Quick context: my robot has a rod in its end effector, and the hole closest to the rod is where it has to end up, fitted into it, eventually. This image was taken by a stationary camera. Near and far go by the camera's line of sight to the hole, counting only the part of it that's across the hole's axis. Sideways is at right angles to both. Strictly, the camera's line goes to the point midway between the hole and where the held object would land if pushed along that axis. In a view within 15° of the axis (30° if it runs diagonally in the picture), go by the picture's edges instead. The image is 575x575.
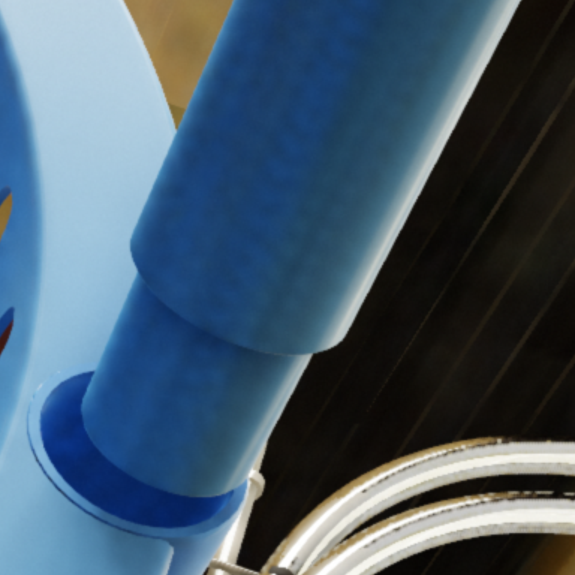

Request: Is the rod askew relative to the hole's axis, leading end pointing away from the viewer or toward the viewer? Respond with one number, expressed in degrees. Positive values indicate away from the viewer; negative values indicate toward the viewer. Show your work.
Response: If it were straight, the rod would be seen about 48° from end-on
It's seen about 58° from end-on
Its top leans 58 - 48 = 10° away from the viewer, so its leading end points toward the viewer
So: -10
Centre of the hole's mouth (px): [139, 446]
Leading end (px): [163, 440]
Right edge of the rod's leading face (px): [246, 480]
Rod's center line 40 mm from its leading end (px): [337, 76]
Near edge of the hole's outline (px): [105, 509]
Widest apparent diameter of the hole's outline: 204 px
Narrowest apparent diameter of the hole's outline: 137 px
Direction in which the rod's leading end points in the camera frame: [-0.33, 0.76, 0.56]
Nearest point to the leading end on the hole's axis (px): [146, 433]
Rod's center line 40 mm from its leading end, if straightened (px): [334, 118]
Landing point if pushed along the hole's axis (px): [156, 454]
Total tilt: 10 degrees
